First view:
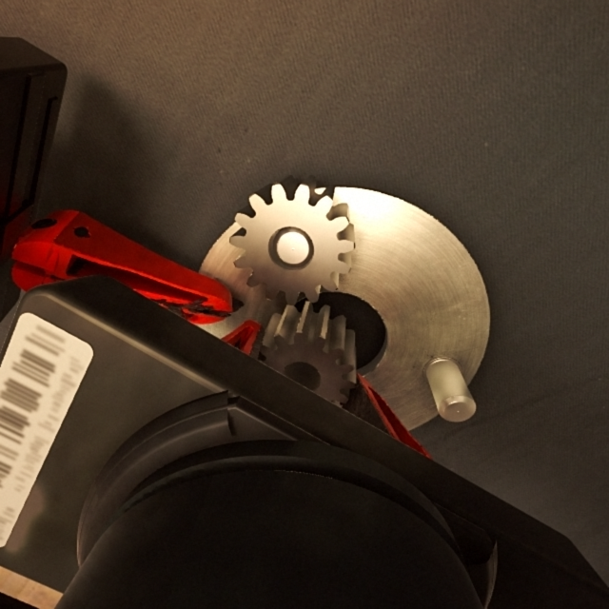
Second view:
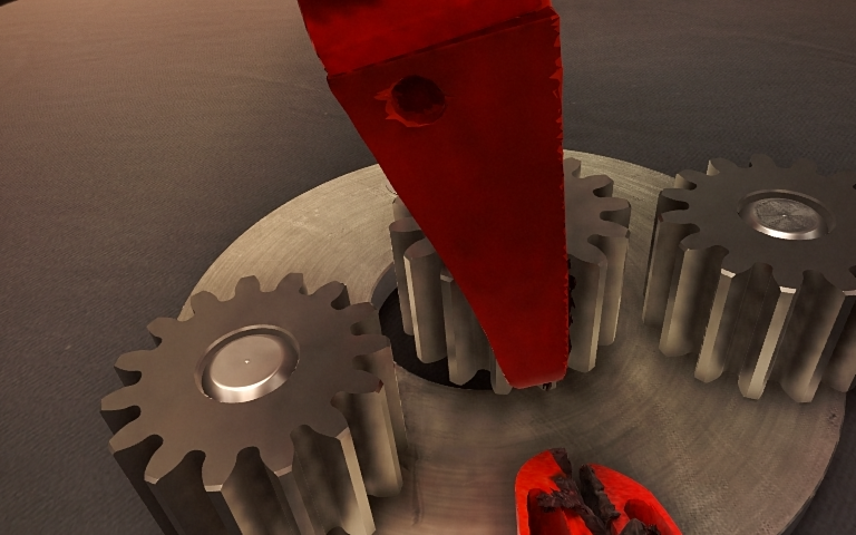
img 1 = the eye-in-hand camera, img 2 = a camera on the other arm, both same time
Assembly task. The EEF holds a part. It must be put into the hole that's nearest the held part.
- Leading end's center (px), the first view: (309, 342)
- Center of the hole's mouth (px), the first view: (332, 340)
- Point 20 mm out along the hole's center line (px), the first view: (330, 367)
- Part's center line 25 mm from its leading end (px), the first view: (301, 377)
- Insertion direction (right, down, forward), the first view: [0.12, -0.45, 0.88]
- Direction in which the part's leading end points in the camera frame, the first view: [0.14, -0.44, 0.88]
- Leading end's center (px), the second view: (508, 312)
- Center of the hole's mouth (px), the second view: (484, 298)
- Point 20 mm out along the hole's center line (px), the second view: (480, 223)
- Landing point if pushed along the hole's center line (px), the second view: (508, 327)
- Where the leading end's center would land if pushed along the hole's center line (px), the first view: (310, 337)

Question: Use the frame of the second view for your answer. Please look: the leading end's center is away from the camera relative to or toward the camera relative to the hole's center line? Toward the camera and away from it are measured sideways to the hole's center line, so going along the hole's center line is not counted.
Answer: Toward

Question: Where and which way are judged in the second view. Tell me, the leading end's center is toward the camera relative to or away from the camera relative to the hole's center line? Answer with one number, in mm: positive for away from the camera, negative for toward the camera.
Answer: -9

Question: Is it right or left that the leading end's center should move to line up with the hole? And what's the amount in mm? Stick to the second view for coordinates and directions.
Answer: Left, 5 mm

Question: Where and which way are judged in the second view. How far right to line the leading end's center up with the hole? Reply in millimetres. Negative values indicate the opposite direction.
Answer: -5

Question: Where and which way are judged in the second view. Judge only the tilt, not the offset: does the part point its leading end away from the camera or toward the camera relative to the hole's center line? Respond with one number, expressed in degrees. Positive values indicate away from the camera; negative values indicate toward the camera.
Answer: +1

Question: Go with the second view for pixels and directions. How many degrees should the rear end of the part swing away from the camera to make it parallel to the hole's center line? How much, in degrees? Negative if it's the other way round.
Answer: +1
